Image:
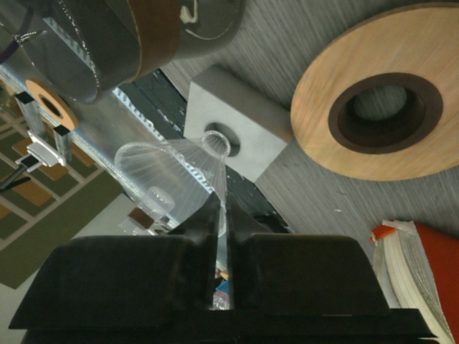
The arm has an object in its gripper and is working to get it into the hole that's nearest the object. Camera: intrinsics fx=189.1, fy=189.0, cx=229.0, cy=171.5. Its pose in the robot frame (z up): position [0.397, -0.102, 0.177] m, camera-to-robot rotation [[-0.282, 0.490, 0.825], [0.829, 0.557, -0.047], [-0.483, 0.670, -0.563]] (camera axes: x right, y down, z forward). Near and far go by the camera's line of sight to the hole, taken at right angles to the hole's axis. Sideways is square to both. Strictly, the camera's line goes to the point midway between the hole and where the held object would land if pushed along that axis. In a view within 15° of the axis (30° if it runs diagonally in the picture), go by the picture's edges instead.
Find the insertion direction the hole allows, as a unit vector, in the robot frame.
[0.00, 0.00, -1.00]
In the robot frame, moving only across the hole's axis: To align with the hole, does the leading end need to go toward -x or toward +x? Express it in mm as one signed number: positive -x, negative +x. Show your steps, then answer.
Move to the right ≈ 1.9 mm, along [0.23, 0.97, 0.00]
Move away from the viewer ≈ 2.9 mm, along [0.97, -0.23, 0.00]
x: 1.9 × 0.23 + 2.9 × 0.97 = 3.2 mm
So: -3.2
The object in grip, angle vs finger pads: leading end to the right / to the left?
right
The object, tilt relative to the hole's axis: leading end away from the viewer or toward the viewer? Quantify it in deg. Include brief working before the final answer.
If it were straight, the object would be seen about 52° from end-on
It's seen about 42° from end-on
Its rear end leans 52 - 42 = 10° toward the viewer, so its leading end points away from the viewer
So: 10° away
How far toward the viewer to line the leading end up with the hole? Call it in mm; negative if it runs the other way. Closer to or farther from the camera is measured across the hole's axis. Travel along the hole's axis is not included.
-2.9
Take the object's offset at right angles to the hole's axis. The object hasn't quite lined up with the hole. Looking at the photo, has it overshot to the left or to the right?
It has overshot to the left.
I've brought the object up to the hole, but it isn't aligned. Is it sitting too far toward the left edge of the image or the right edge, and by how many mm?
The left edge, 1.9 mm
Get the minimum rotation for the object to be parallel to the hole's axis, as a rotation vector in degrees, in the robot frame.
[3, 10, 0]
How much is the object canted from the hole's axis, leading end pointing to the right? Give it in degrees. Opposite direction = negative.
-1
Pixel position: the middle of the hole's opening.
[221, 140]
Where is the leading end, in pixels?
[215, 144]
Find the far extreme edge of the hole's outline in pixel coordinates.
[213, 150]
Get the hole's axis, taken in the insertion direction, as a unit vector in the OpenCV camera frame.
[0.48, -0.67, 0.56]
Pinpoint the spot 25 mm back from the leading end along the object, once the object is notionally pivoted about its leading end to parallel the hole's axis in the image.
[202, 159]
